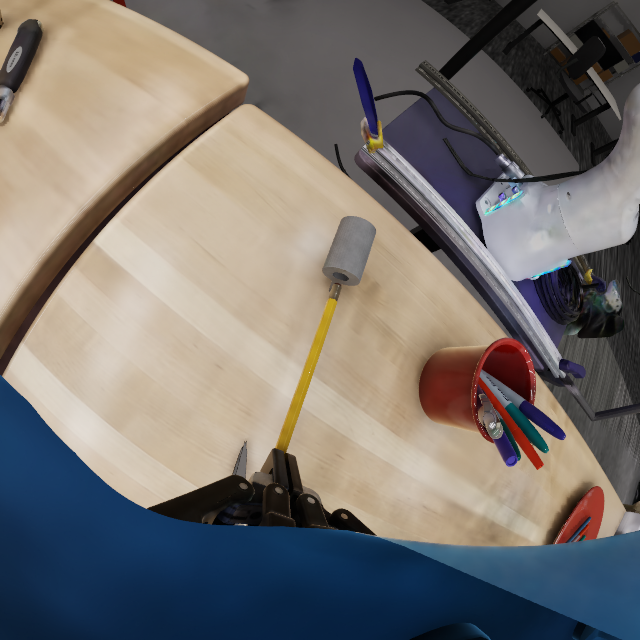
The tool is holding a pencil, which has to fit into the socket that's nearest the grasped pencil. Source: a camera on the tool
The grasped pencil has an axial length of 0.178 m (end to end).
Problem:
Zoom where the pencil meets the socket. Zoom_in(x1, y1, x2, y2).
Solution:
zoom_in(310, 250, 410, 350)
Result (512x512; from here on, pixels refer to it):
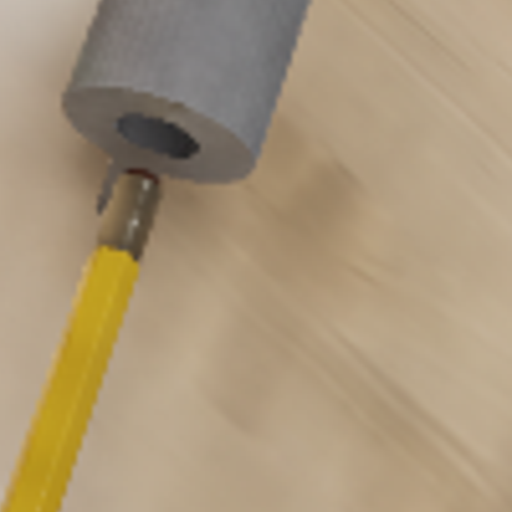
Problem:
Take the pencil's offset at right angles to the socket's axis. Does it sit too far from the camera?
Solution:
Yes.
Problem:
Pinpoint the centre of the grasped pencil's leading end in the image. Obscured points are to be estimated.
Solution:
(142, 178)
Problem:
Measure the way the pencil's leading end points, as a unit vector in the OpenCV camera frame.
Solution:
[0.30, -0.85, 0.44]
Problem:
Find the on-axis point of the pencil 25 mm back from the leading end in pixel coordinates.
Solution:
(93, 320)
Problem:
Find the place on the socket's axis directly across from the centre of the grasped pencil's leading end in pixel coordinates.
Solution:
(149, 161)
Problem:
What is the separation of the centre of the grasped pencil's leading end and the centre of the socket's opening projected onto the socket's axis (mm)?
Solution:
4.0
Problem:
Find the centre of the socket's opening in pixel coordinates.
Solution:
(158, 136)
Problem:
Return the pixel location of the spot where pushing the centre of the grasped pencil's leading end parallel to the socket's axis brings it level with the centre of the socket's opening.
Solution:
(151, 154)
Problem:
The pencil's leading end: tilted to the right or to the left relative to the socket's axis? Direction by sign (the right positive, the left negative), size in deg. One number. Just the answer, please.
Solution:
0
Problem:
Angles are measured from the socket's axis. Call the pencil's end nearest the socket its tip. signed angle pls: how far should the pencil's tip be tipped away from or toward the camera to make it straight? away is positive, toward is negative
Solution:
-13°
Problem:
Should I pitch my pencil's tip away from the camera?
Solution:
No.
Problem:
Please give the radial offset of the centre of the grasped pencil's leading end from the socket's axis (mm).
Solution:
7.8
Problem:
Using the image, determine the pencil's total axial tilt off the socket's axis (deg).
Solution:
13
